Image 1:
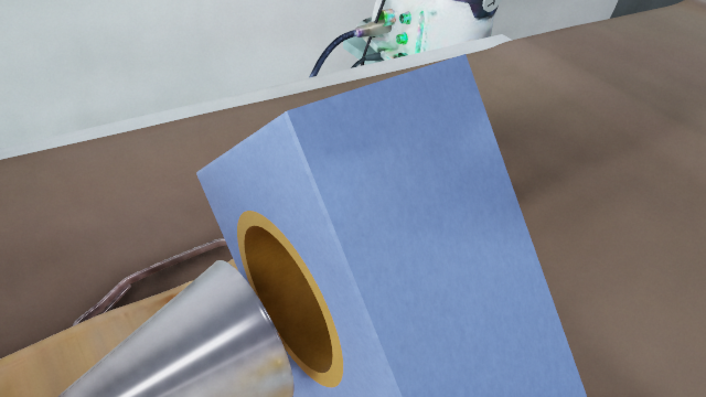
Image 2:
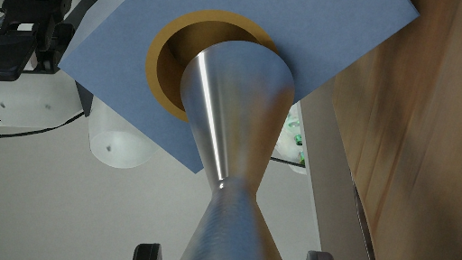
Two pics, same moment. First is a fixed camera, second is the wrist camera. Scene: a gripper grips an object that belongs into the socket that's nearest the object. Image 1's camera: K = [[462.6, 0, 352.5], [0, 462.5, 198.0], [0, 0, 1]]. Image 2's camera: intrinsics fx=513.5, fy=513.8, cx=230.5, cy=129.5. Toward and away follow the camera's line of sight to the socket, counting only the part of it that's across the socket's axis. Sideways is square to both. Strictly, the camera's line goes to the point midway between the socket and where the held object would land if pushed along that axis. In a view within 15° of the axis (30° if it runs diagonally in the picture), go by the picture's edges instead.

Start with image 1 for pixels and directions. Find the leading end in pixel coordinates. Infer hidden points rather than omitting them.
[251, 329]
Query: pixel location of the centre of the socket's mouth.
[284, 299]
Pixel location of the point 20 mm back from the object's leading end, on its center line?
[189, 365]
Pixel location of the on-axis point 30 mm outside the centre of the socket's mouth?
[189, 352]
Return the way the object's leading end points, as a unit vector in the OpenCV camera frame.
[0.77, -0.36, 0.53]
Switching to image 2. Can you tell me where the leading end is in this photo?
[237, 92]
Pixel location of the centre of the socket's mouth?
[213, 73]
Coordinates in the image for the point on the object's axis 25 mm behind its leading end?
[236, 126]
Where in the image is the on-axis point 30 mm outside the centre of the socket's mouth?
[211, 113]
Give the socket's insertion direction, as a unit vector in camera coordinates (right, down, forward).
[0.00, -0.60, 0.80]
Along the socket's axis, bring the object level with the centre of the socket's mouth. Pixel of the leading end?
[237, 78]
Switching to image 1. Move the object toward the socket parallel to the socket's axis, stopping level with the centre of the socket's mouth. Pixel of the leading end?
[280, 313]
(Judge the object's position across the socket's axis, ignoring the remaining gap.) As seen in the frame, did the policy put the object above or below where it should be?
Below
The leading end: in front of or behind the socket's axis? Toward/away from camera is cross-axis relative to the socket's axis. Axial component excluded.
behind
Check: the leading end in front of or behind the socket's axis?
behind
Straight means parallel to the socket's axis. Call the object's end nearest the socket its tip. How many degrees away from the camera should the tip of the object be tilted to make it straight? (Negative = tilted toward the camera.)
-2°
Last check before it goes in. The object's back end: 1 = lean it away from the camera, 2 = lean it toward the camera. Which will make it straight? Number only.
1
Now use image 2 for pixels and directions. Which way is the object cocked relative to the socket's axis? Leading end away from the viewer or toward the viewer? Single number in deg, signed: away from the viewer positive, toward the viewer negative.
1
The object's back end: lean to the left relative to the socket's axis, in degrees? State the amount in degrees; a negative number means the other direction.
1
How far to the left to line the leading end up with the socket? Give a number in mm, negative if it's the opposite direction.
10.3
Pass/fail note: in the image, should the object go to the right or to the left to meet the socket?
To the left
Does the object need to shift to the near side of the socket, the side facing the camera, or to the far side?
near
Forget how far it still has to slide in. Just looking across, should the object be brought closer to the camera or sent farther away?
closer
